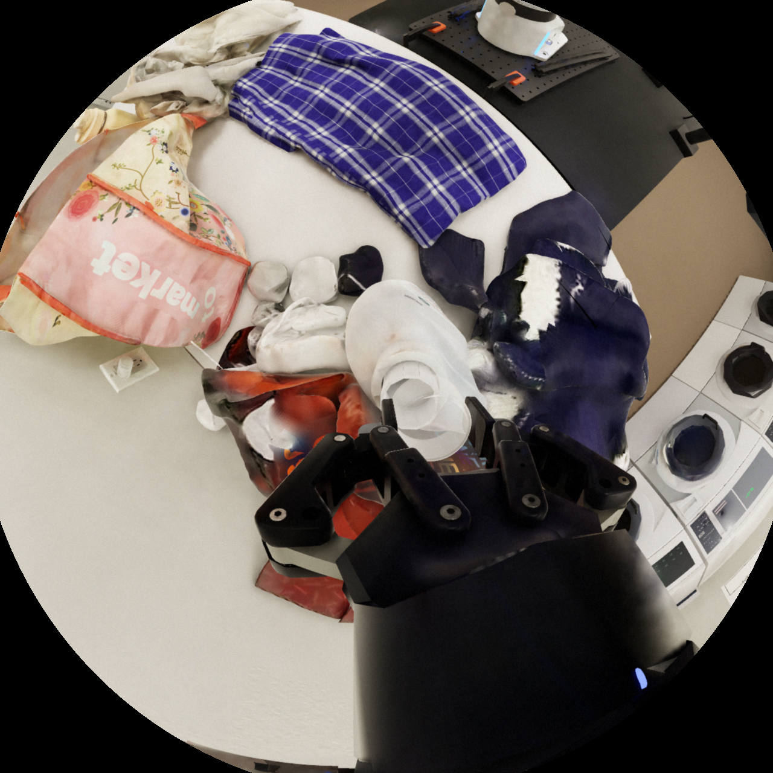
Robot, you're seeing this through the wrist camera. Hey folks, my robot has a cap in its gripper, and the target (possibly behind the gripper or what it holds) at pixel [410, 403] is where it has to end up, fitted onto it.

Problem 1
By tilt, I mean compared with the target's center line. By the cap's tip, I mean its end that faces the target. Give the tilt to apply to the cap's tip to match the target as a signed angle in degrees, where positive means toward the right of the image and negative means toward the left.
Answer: +7.0°
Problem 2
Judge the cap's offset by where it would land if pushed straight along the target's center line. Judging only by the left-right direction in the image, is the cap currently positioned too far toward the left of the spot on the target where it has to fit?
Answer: No
